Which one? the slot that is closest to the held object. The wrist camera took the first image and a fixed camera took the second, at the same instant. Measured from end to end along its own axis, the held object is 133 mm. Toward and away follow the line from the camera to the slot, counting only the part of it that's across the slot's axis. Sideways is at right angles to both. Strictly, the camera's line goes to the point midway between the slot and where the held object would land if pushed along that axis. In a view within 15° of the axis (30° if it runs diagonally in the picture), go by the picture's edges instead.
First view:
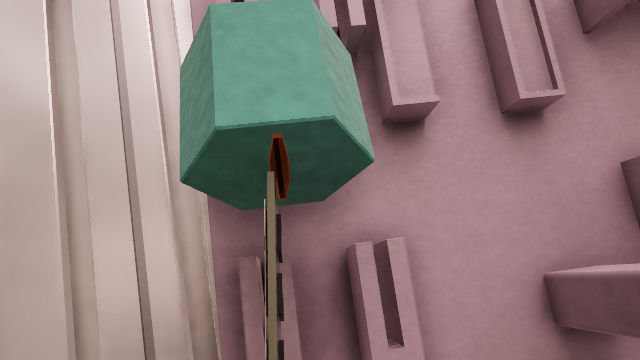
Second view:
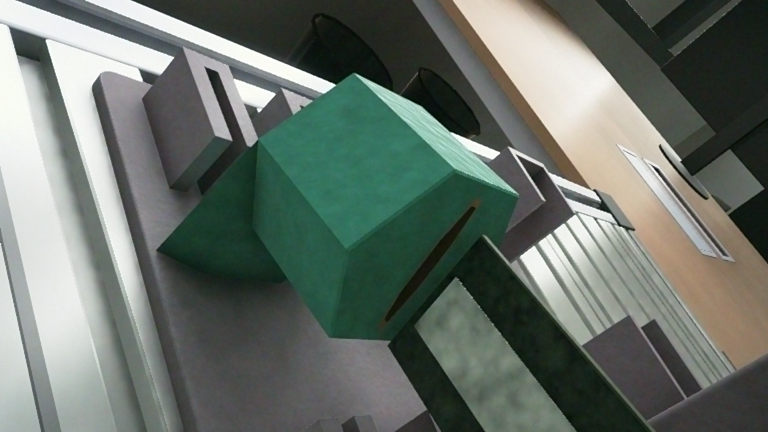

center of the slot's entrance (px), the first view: [280, 172]
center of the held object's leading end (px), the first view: [273, 198]
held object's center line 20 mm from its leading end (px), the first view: [275, 277]
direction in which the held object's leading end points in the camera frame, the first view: [-0.06, -0.91, 0.42]
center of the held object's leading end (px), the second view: [434, 292]
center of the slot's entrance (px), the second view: [427, 266]
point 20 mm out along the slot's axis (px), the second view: [487, 333]
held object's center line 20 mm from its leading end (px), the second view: [490, 367]
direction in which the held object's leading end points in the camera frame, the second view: [-0.46, -0.62, 0.63]
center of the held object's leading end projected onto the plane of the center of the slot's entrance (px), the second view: [416, 271]
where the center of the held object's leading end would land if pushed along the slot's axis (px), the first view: [271, 176]
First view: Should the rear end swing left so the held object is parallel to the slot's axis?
no
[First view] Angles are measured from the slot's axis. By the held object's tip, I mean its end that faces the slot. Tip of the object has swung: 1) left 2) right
2
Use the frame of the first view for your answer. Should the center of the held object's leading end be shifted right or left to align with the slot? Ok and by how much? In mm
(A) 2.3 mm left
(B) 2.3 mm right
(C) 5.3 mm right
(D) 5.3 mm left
B
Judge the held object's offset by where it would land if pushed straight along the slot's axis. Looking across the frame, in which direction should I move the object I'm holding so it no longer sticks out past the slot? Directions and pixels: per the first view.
To the right.
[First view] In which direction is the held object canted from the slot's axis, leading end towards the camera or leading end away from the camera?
towards
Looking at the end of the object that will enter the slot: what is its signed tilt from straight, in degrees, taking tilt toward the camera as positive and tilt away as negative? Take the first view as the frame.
2°
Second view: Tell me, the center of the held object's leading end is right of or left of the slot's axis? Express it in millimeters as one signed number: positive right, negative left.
-2.4
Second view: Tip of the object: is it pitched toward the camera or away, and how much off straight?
Away, 4°
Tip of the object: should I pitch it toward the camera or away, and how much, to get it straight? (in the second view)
Toward, 4°
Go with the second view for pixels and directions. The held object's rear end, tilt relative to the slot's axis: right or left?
left
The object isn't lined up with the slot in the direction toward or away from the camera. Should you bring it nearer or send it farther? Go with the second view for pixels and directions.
Farther
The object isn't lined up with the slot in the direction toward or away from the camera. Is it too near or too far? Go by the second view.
Too near
